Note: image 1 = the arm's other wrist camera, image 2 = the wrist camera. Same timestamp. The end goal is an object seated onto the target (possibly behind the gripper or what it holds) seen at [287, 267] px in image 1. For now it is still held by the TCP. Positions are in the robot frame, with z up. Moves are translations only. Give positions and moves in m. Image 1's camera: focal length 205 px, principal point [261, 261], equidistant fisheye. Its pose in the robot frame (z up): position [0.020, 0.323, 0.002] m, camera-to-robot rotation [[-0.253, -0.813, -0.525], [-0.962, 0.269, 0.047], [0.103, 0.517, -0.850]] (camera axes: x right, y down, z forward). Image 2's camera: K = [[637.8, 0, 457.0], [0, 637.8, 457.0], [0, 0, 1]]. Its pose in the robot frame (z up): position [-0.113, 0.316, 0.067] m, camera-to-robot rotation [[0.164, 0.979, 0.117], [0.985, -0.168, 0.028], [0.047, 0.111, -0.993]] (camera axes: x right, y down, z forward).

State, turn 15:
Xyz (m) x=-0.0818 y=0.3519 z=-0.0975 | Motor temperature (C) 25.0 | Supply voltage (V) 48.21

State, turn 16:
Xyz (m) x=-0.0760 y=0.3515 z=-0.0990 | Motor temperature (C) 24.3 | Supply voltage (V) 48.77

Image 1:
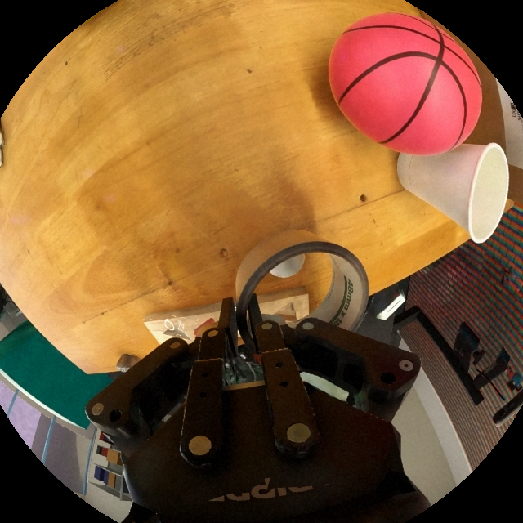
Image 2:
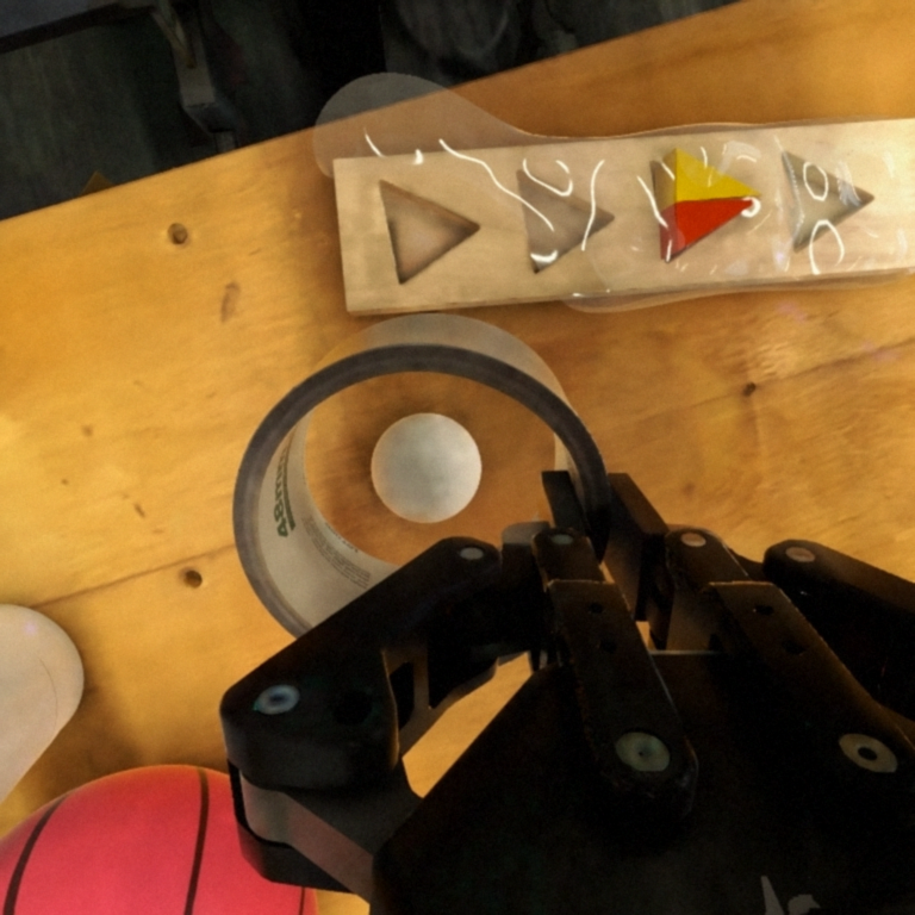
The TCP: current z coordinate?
-0.0990 m

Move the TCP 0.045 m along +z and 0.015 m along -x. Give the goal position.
x=-0.0910 y=0.3515 z=-0.0540

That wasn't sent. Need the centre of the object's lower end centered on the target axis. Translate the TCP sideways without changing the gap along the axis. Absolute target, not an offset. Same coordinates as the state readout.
x=-0.0687 y=0.3497 z=-0.0990
